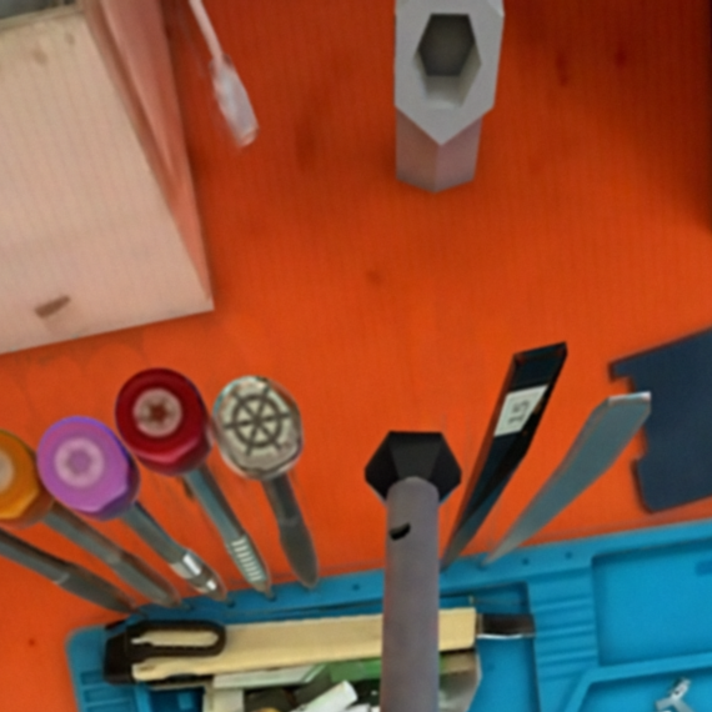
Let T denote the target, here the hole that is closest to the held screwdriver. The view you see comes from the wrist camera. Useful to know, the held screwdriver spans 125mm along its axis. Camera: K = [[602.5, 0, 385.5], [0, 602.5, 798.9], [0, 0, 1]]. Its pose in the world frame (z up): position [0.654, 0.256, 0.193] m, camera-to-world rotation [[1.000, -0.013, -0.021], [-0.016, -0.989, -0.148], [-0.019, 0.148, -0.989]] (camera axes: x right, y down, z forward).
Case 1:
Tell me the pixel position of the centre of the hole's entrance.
x=446, y=63

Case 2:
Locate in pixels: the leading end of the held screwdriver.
x=413, y=464

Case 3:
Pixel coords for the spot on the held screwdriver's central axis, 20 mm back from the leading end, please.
x=411, y=567

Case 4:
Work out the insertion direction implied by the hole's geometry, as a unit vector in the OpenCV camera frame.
[0.03, -0.92, 0.39]

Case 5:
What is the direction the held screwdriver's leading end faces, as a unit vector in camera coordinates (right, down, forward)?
[0.03, -0.95, 0.32]

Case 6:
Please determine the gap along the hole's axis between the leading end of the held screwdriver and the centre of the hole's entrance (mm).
145.3

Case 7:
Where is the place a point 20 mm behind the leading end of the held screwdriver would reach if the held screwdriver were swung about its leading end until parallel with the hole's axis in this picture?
x=411, y=559

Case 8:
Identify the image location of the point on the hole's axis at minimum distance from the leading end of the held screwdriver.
x=457, y=462

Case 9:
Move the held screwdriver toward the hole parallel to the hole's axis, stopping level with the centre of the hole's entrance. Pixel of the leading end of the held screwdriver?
x=419, y=66

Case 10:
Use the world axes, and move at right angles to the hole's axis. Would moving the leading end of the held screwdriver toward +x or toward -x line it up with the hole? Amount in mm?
6.9 mm +x

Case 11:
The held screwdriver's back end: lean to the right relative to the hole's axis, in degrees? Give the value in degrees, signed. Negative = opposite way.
0

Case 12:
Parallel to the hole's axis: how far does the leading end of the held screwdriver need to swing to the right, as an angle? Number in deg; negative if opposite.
0

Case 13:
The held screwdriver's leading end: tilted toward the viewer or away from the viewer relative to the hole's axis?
Toward

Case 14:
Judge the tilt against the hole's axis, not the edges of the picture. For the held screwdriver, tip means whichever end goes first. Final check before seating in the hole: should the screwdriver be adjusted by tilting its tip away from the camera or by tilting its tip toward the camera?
It should be adjusted by tilting its tip 5° away from the camera.

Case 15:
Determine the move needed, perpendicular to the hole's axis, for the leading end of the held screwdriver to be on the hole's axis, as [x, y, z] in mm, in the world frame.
[6.9, 0.0, 0.4]

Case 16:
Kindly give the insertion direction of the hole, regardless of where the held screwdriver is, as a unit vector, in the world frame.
[0.03, 0.85, -0.53]

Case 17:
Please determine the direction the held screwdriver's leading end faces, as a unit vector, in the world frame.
[0.03, 0.89, -0.45]
